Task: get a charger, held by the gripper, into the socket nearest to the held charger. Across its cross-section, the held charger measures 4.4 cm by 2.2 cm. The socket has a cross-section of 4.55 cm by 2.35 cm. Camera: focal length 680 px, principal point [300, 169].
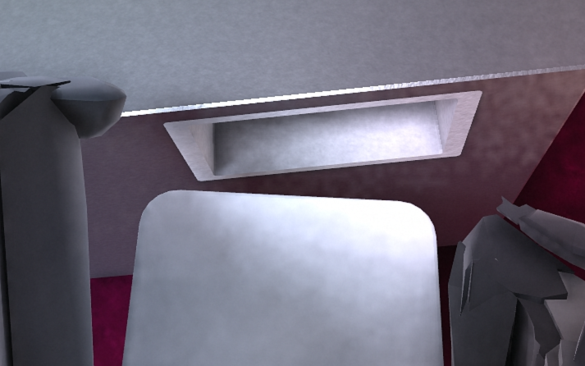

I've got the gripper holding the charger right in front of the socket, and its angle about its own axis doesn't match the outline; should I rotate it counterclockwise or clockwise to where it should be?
Rotate it 9° counterclockwise.
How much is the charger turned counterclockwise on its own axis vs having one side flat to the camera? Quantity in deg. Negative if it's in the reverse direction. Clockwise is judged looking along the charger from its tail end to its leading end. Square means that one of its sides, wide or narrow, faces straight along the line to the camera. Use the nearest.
-3
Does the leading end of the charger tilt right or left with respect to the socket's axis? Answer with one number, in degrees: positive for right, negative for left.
5
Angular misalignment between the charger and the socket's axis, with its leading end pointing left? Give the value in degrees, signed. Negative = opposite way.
-5
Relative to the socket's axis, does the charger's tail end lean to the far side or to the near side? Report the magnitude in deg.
1 deg to the near side
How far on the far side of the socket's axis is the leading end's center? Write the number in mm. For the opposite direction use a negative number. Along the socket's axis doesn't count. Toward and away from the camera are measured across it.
-6.5
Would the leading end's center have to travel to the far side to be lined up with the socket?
Yes
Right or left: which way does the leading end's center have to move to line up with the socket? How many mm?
7.6 mm right
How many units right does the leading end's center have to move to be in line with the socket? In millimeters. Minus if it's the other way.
7.6
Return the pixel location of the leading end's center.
[286, 217]
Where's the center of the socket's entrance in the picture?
[324, 140]
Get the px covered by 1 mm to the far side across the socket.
2.3
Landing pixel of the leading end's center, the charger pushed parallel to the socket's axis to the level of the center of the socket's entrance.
[280, 128]
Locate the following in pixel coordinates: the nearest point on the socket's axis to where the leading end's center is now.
[332, 225]
